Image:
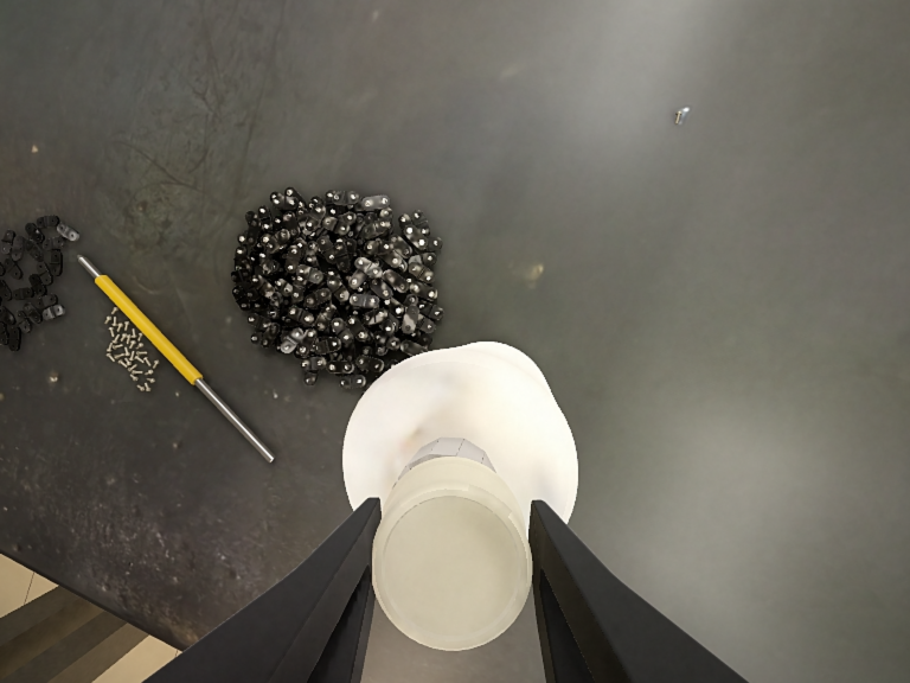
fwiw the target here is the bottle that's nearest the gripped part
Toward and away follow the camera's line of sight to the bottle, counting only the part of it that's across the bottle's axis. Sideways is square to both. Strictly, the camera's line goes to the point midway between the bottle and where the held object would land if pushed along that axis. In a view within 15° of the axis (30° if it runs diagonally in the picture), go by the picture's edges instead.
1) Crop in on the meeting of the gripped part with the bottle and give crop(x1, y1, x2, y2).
crop(350, 430, 590, 670)
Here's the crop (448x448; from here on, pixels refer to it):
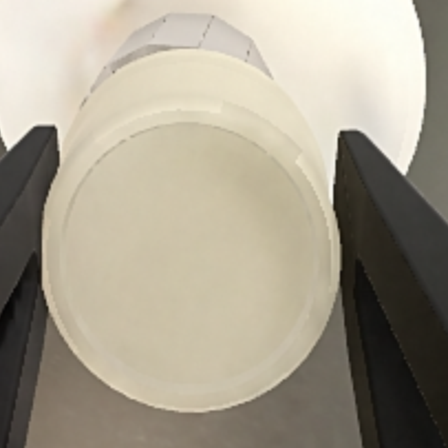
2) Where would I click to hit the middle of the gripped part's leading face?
(192, 181)
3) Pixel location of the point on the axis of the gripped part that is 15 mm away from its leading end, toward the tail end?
(189, 221)
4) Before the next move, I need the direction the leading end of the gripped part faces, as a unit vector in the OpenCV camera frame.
[0.01, 0.09, 1.00]
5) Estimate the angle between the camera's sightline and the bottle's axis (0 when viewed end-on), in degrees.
24.9
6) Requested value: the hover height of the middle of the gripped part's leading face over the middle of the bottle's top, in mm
8
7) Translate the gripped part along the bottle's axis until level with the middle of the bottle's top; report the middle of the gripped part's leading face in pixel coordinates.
(199, 157)
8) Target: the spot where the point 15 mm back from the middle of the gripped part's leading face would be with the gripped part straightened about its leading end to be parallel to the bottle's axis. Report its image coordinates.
(174, 233)
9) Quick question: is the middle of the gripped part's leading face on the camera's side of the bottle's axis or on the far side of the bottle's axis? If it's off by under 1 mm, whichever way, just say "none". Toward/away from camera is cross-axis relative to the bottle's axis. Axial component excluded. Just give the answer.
none
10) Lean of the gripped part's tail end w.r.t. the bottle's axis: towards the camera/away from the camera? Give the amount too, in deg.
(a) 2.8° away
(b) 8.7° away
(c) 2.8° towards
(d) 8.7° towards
d
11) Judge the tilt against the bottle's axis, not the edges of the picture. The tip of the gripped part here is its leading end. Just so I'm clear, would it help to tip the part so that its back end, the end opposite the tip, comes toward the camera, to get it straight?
No
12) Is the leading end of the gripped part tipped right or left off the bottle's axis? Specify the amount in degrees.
4.9° left
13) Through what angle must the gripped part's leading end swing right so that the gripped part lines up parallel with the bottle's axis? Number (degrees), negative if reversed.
4.9
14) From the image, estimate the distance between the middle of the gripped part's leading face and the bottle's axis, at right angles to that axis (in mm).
5
